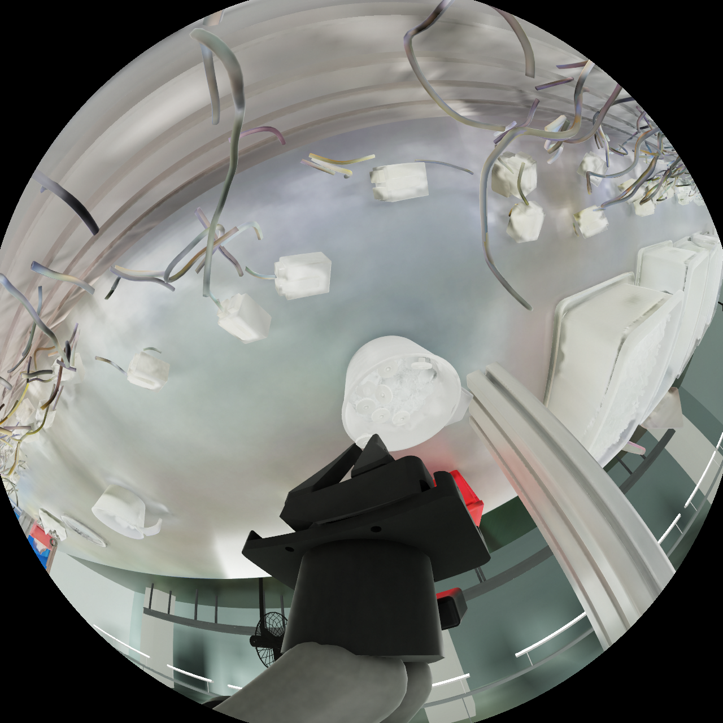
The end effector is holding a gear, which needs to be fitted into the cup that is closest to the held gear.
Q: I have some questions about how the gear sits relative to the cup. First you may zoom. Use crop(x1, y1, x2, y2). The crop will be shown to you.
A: crop(200, 260, 490, 550)
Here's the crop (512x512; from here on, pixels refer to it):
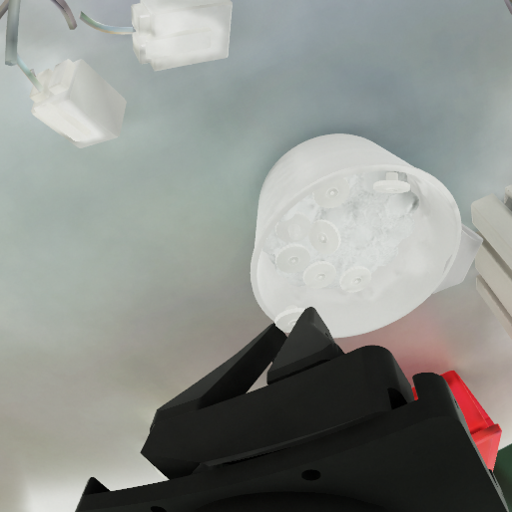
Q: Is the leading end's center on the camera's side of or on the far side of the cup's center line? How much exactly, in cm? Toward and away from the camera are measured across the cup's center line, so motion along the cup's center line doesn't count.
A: 0.6 cm to the far side
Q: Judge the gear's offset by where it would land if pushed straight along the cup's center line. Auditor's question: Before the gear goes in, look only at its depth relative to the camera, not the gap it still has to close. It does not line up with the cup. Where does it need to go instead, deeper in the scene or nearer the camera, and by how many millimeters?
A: Nearer the camera, 6 mm
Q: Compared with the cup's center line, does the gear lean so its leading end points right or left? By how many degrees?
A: 4° right
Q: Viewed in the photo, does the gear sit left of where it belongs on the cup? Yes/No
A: Yes
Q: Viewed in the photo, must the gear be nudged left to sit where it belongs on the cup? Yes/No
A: No
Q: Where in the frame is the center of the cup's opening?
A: (362, 264)
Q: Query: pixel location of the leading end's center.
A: (291, 308)
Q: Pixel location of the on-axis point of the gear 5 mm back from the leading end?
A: (293, 318)
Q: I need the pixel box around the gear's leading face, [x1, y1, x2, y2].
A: [285, 305, 297, 312]
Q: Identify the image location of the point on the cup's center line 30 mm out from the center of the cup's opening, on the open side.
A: (387, 315)
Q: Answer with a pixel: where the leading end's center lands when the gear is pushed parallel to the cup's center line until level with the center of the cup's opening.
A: (289, 302)
